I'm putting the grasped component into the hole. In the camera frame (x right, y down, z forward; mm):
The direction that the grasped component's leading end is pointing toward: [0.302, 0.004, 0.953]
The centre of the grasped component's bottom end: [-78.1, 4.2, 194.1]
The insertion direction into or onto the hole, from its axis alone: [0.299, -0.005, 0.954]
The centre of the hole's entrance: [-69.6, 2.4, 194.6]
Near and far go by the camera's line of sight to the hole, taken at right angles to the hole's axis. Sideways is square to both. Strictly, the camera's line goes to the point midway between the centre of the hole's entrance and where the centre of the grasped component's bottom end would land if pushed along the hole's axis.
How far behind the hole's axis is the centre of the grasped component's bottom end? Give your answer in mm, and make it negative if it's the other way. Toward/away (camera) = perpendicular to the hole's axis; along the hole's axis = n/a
8.0

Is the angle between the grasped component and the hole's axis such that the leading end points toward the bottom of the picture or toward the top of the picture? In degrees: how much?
0°

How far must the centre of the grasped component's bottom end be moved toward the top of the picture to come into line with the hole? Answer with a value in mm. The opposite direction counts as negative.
1.4
